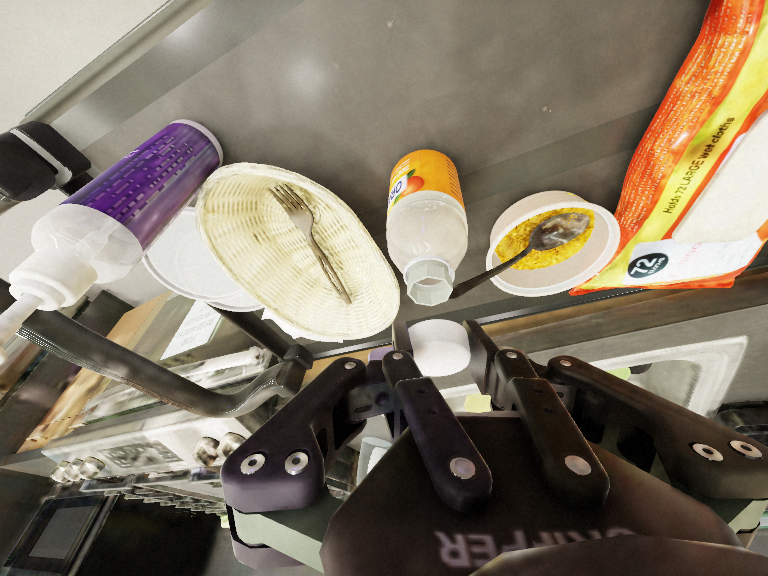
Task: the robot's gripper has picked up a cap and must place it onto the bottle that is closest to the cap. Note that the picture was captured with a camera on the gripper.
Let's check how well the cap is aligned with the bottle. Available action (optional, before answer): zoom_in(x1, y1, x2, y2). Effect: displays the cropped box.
zoom_in(370, 250, 520, 400)
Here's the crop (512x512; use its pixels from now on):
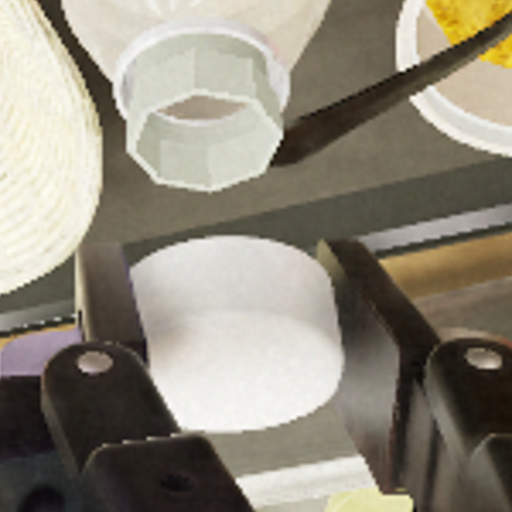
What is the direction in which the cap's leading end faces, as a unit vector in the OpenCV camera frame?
[0.04, -0.73, 0.68]
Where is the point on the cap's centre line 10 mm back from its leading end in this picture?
[227, 357]
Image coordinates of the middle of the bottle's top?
[204, 143]
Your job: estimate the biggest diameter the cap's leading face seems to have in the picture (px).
220 px
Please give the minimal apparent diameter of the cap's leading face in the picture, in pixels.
122 px
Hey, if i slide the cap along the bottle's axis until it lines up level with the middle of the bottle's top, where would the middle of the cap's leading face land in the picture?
[207, 122]
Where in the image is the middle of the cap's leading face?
[222, 301]
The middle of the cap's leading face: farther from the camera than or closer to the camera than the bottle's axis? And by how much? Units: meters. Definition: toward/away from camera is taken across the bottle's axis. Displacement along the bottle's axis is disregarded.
Closer, 0.0056 m
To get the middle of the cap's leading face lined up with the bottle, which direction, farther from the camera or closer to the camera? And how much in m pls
Farther, 0.0056 m
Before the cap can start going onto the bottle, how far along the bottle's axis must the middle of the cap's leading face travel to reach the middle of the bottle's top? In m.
0.0385 m
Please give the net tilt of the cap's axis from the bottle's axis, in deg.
0.5°
